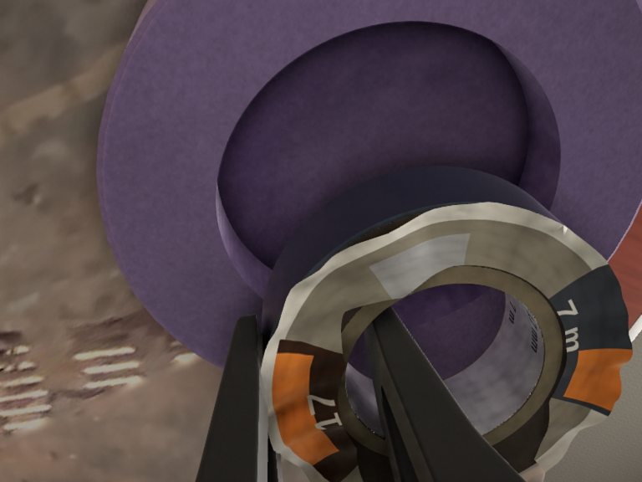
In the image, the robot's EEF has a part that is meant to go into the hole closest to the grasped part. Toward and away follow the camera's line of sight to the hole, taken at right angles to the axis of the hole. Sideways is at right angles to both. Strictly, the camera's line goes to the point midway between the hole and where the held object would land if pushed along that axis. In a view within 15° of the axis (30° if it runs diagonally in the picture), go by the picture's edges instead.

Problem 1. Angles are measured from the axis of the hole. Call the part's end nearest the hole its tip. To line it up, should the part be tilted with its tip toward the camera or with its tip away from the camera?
Tilt it 8° with its tip toward the camera.

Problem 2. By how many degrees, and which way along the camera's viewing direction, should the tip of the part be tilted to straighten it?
8° toward the camera

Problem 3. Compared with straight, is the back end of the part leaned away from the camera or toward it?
Toward the camera

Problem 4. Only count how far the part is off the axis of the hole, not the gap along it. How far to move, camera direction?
23 mm toward the camera.

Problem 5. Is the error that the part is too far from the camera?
Yes

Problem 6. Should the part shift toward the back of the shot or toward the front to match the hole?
Toward the front
